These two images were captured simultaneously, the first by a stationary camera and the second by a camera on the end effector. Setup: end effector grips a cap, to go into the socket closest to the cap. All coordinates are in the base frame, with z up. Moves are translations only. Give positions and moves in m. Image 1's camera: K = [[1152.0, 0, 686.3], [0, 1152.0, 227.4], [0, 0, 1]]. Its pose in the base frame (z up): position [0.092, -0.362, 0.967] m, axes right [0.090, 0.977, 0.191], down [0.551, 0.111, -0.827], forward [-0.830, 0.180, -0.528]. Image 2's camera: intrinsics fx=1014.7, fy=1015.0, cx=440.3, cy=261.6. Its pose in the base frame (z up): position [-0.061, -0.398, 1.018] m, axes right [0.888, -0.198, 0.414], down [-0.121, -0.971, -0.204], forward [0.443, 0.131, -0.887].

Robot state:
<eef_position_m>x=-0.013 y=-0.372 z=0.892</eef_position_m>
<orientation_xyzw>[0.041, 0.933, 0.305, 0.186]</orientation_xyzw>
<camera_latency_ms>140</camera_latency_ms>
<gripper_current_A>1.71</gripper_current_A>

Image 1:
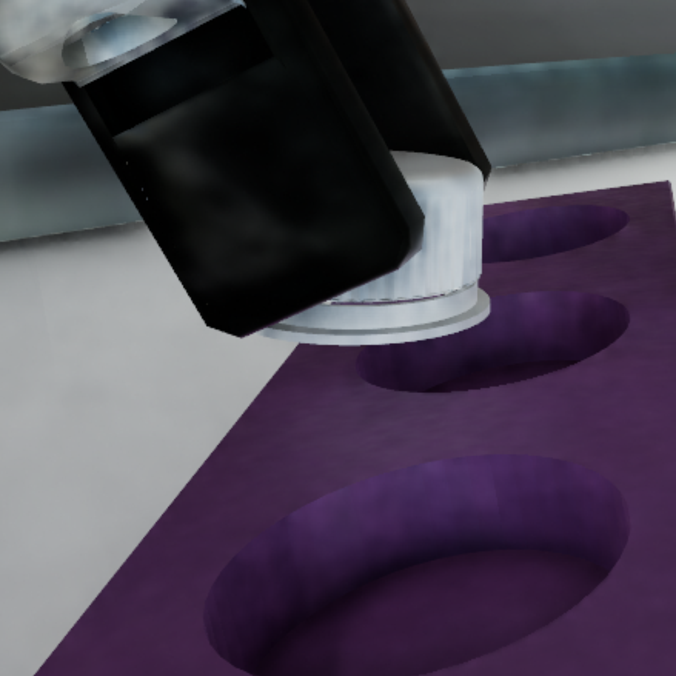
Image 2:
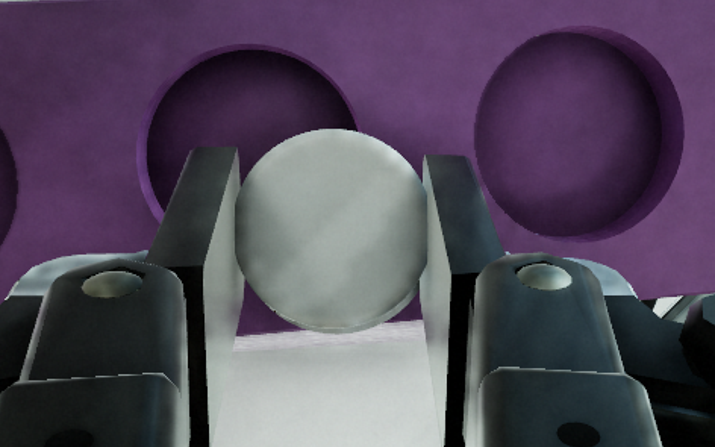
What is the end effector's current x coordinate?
-0.013 m
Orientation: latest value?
[0.041, 0.933, 0.305, 0.186]
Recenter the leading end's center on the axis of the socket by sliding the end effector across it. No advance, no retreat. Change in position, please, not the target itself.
x=-0.011 y=0.012 z=0.000
